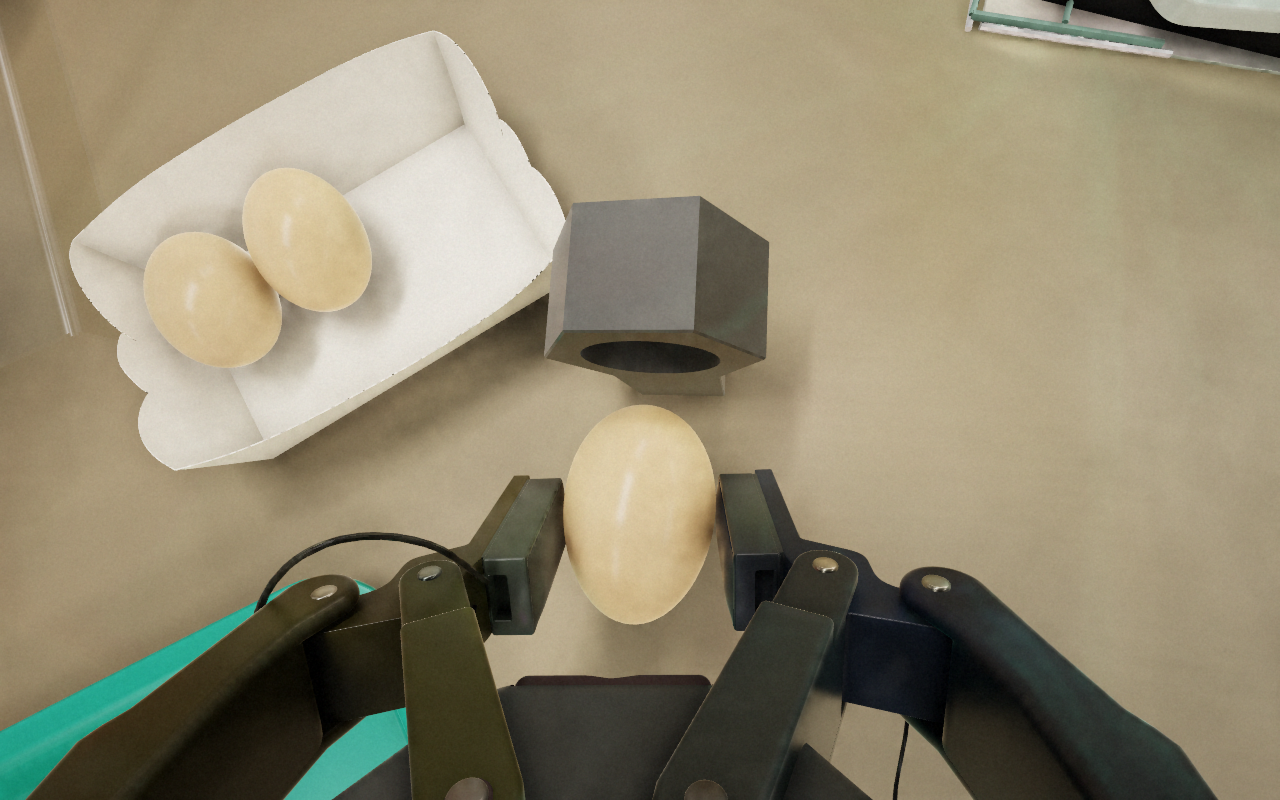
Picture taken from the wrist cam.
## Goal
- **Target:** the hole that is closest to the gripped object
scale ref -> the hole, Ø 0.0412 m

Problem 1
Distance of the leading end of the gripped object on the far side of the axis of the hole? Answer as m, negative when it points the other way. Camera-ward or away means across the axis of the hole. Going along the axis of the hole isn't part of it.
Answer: 0.0005
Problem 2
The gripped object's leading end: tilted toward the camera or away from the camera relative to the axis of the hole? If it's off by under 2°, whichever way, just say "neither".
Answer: away
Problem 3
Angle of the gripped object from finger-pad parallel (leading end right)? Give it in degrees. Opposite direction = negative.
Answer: 6
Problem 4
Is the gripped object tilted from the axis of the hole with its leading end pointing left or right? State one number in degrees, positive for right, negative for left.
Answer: 1
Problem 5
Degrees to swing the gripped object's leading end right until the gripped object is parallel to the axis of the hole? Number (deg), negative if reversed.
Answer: -1
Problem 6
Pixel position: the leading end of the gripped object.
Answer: (647, 406)
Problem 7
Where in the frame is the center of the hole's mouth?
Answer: (650, 359)
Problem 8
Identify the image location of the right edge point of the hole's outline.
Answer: (719, 362)
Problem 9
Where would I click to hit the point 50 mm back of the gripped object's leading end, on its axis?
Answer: (633, 585)
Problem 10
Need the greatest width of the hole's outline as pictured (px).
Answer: 139 px
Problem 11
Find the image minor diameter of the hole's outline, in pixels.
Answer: 31 px
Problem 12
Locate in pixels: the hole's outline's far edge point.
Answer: (649, 372)
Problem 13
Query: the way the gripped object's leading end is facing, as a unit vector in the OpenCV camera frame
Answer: [0.08, -0.96, 0.26]
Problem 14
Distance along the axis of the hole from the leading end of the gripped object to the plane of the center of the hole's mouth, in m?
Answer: 0.0142 m
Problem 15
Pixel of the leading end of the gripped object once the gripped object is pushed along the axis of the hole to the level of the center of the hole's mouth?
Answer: (650, 359)
